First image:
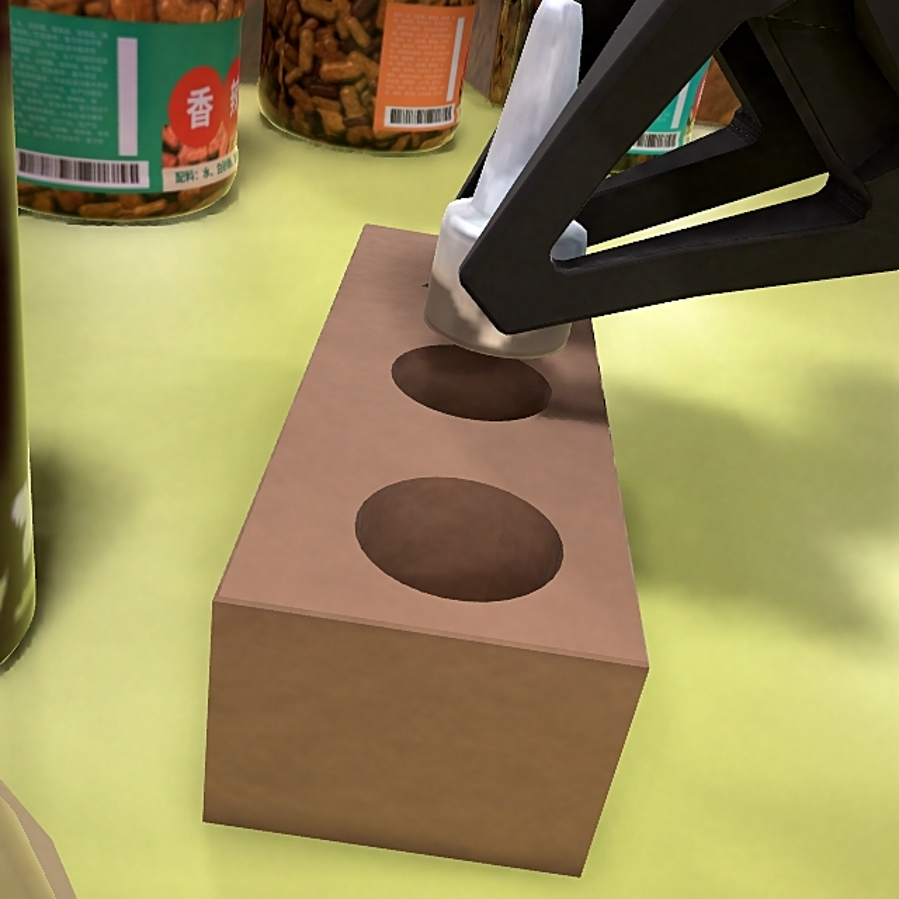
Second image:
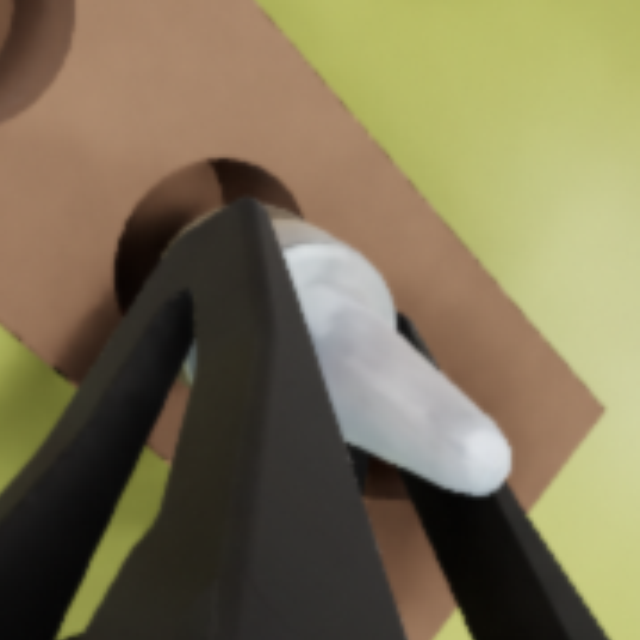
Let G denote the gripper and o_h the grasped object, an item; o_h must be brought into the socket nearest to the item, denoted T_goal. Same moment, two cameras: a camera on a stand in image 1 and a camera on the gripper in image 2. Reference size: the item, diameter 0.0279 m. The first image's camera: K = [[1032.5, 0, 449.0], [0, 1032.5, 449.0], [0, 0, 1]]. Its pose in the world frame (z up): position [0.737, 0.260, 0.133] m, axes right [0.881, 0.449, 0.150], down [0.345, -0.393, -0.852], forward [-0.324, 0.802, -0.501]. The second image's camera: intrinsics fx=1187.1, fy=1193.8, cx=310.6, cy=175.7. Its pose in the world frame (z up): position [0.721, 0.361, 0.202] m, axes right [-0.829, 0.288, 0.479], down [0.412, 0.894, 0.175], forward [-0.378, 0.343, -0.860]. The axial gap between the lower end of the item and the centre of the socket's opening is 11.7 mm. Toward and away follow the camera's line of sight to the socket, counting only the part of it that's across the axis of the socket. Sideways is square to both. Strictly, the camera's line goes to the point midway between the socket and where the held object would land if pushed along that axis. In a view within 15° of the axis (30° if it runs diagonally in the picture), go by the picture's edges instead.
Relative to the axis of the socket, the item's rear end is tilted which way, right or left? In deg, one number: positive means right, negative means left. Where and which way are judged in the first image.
1
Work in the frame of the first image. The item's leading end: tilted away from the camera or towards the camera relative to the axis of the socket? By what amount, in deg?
1 degree towards
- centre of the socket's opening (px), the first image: (472, 380)
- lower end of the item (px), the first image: (494, 327)
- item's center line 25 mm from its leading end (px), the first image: (521, 199)
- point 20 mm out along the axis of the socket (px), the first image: (489, 285)
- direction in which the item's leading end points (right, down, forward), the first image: [-0.17, 0.86, 0.49]
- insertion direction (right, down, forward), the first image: [-0.15, 0.85, 0.50]
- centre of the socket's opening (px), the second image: (215, 263)
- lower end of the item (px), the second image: (238, 298)
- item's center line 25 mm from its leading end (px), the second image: (324, 357)
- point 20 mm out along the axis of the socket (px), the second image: (275, 299)
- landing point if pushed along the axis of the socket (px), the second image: (205, 277)
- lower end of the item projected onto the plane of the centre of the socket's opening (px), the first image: (484, 382)
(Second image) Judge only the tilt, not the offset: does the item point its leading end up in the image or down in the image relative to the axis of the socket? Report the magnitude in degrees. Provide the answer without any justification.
1 degree up
